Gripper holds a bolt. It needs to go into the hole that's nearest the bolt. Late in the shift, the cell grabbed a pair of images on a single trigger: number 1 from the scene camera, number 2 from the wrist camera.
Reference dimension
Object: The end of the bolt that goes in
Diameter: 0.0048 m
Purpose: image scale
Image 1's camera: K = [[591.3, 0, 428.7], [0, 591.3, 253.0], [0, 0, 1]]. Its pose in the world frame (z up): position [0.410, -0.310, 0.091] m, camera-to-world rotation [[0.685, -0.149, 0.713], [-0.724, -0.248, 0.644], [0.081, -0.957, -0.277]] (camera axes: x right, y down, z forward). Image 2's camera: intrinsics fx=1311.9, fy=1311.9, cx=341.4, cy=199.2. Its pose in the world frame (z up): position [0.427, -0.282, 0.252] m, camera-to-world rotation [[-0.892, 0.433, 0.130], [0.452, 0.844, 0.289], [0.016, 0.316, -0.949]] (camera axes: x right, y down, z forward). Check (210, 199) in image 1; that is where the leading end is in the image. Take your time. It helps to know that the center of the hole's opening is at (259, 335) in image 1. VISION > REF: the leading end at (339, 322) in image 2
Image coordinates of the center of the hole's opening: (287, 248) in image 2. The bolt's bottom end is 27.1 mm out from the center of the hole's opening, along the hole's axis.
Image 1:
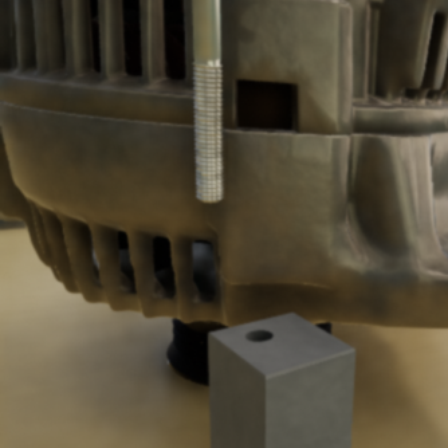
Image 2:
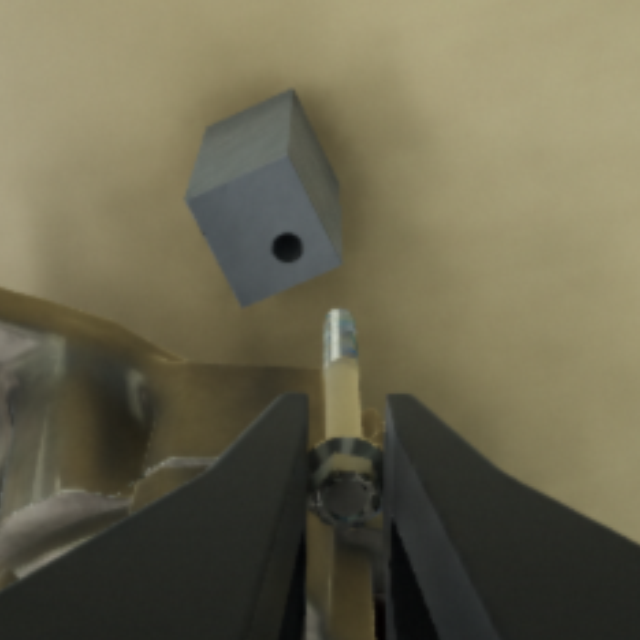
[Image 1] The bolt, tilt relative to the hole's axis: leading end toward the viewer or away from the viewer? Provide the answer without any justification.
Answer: away
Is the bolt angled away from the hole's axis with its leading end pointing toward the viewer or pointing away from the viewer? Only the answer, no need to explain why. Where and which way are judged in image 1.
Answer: away
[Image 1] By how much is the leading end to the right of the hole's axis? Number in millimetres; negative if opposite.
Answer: -9
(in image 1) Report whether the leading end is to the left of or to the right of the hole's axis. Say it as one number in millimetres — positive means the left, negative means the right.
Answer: 9
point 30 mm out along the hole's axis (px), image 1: (259, 187)
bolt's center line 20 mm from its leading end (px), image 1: (208, 89)
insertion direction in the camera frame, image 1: [-0.08, 0.96, 0.28]
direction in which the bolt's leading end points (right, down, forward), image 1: [-0.12, 0.92, 0.38]
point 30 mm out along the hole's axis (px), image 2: (283, 317)
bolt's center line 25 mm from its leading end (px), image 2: (341, 376)
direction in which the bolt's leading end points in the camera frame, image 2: [-0.01, -0.21, 0.98]
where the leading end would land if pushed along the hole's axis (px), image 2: (337, 258)
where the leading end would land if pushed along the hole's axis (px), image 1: (213, 334)
